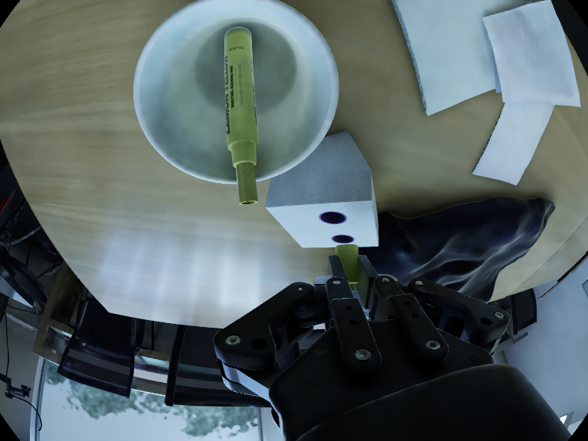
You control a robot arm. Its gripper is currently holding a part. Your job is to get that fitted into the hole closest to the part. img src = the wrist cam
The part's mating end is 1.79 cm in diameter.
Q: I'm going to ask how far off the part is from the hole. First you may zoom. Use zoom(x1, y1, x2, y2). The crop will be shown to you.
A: zoom(290, 180, 400, 290)
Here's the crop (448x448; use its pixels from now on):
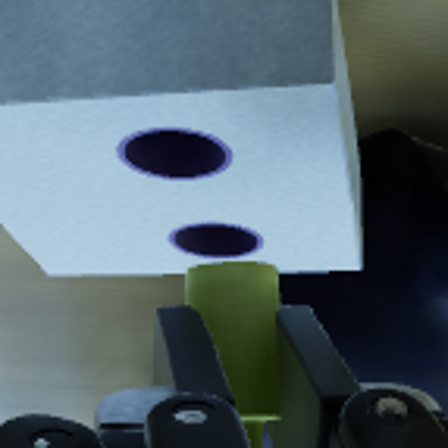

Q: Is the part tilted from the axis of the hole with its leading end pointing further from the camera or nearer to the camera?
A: Nearer

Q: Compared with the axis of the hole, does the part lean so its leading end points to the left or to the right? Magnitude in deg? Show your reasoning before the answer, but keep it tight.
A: Leading end at (232, 269)
20 mm back along its center line: (234, 384)
If it were straight, that would be at (225, 380)
The difference has a component of 10.2 px to the right
At about 5.93 px/mm, that's 10.2 / 5.93 = 1.7 mm
Its tail end leans asin(1.7 / 20) = 5° that way, so its leading end points to the left
Answer: Left, 5 deg
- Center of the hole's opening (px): (174, 155)
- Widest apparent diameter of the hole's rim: 102 px
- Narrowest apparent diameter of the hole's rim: 46 px
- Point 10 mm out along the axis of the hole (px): (171, 204)
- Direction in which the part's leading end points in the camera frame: [0.02, -0.96, 0.28]
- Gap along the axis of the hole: 22.1 mm
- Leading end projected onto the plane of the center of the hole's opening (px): (237, 155)
